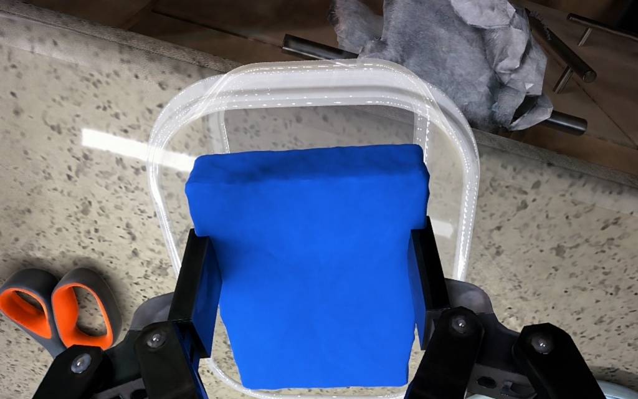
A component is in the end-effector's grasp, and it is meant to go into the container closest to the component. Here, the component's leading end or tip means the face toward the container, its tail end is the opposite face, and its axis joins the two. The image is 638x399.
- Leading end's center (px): (318, 270)
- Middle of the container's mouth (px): (318, 287)
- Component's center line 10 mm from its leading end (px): (317, 290)
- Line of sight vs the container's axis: 46°
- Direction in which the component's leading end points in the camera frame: [0.03, -0.61, 0.79]
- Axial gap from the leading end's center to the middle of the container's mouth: 14.8 mm
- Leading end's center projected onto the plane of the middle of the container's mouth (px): (320, 245)
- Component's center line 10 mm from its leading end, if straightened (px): (316, 289)
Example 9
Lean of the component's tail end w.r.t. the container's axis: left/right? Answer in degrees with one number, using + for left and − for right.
-1
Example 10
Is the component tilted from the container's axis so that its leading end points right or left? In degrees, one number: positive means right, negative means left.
-1
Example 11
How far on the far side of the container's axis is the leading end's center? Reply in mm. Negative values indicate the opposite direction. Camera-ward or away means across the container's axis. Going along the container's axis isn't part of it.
-25.0
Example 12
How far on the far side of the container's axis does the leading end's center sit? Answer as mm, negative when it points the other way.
-25.0
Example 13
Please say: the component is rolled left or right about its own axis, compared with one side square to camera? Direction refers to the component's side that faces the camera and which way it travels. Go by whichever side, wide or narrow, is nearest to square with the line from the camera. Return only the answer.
Left
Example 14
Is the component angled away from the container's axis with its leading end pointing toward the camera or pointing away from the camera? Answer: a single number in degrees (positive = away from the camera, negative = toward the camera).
-2
